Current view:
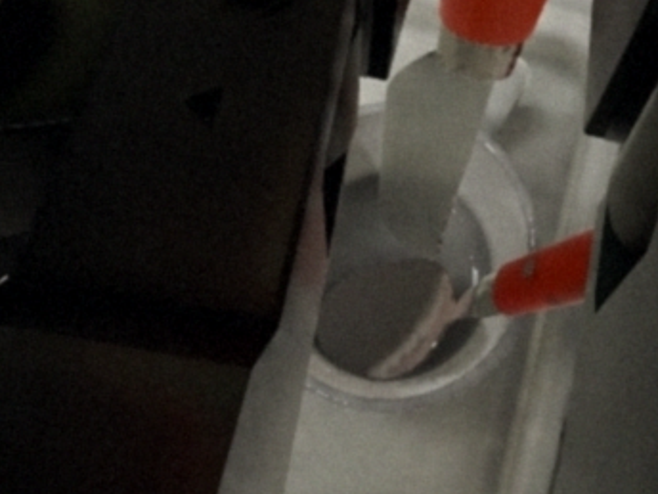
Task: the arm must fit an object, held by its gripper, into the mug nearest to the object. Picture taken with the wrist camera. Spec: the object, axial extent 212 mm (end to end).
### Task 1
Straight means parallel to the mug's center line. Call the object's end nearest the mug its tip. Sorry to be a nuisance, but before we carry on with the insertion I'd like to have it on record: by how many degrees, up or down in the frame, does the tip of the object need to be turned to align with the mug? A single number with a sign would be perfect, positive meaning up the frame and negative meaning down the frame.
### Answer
+10°
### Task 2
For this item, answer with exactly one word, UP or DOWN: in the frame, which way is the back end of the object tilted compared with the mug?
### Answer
UP
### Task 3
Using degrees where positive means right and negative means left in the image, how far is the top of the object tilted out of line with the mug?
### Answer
2°
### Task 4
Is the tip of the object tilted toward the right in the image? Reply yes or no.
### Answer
no
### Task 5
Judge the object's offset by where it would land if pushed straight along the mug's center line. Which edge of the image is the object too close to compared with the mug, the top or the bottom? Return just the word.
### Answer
bottom
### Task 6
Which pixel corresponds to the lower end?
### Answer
[415, 251]
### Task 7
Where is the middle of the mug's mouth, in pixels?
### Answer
[393, 247]
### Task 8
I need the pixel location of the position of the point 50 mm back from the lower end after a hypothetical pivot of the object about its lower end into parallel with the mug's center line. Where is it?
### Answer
[423, 226]
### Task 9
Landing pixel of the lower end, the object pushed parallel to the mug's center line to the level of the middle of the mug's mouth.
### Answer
[414, 256]
